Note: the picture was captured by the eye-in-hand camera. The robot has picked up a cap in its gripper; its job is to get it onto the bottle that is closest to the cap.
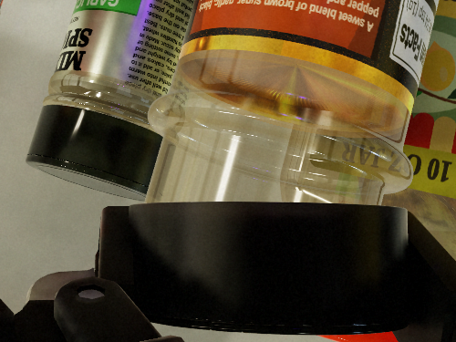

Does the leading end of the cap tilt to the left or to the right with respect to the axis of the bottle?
Left
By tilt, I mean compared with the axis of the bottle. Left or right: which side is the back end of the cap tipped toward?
Right
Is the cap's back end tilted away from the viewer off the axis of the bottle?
Yes
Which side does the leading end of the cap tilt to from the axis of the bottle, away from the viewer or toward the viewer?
Toward
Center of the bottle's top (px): x=270, y=161
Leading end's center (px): x=263, y=207
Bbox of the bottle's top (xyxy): [150, 119, 399, 198]
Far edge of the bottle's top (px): x=266, y=181
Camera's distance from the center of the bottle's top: 16.1 cm
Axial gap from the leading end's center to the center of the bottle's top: 1.0 cm
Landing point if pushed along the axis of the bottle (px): x=275, y=162
